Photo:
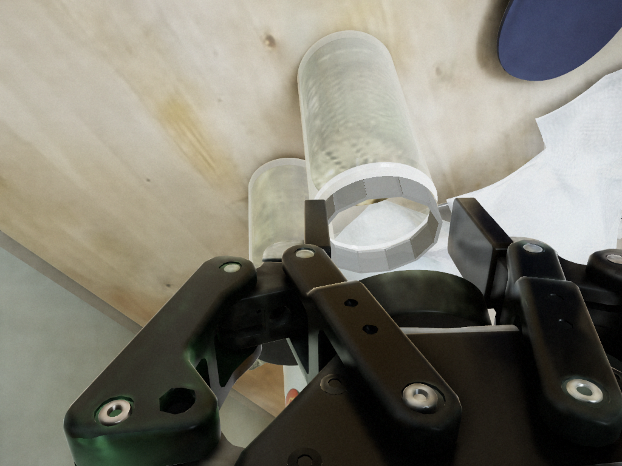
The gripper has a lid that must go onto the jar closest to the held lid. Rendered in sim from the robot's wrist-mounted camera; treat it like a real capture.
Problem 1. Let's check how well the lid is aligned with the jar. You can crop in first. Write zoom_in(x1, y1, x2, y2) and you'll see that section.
zoom_in(230, 150, 510, 430)
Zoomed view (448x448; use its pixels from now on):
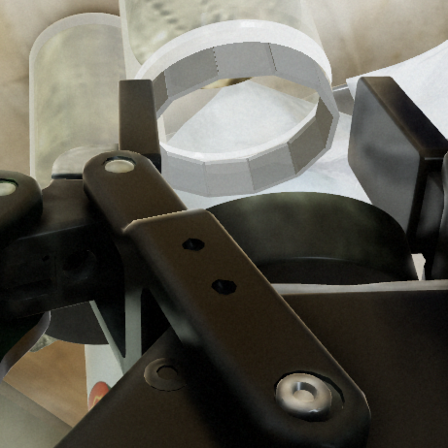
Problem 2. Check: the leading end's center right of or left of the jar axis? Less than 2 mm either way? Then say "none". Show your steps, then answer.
Leading end at (272, 266), jar at (238, 140)
Gap along the axis ≈ 33.0 mm
Pushed straight on, it lands at (241, 135)
Its miss has a component of 4.2 px right
Scale that way ≈ 4.58 px/mm
Offset = 4.2 / 4.58 = 0.9 mm
So: none
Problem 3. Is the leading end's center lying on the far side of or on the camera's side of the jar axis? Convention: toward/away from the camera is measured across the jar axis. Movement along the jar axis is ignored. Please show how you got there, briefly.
Leading end at (272, 266), jar at (238, 140)
Gap along the axis ≈ 33.0 mm
Pushed straight on, it lands at (241, 135)
Its miss has a component of 4.9 px towards the camera
Scale that way ≈ 2.77 px/mm
Offset = 4.9 / 2.77 = 1.8 mm
So: Camera's side
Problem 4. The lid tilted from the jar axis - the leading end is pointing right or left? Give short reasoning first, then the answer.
Leading end at (272, 266)
10 mm back along its center line: (280, 314)
If it were straight, that would be at (284, 313)
The difference has a component of 3.5 px left
At about 5.48 px/mm, that's 3.5 / 5.48 = 0.6 mm
Its back end leans asin(0.6 / 10) = 3° that way, so its leading end points right
So: Right
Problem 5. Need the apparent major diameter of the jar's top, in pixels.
201 px
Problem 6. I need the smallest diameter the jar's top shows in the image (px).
122 px
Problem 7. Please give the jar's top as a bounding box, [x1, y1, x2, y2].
[140, 71, 337, 197]
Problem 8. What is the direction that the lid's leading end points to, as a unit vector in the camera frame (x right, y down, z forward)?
[-0.03, -0.77, 0.64]
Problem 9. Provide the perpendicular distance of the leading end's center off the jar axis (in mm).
2.0 mm
